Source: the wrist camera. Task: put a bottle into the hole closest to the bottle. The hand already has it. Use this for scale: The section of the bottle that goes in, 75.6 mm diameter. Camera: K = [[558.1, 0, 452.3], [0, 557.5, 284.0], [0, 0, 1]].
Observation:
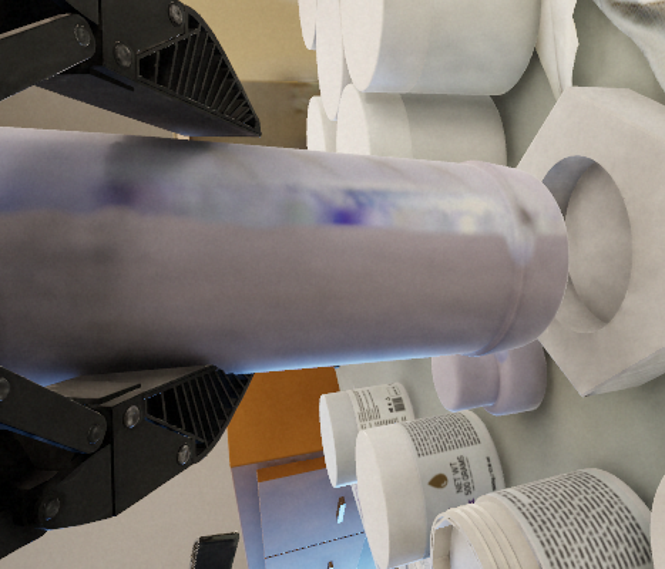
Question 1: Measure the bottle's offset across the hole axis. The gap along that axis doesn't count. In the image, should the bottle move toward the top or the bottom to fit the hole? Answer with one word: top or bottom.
top
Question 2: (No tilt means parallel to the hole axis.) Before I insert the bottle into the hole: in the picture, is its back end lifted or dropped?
Lifted
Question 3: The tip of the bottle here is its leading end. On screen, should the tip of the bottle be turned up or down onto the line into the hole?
up
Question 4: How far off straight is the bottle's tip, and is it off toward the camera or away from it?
9°, away from the camera
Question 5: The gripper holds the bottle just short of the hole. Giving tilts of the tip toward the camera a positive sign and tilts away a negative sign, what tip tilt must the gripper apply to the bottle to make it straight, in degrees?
+9°
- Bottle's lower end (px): [515, 259]
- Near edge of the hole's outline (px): [632, 239]
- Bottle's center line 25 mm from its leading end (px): [464, 259]
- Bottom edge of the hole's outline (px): [580, 333]
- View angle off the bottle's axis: 53°
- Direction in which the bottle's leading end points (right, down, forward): [0.86, -0.03, 0.51]
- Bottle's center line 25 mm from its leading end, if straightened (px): [459, 264]
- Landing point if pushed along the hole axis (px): [574, 253]
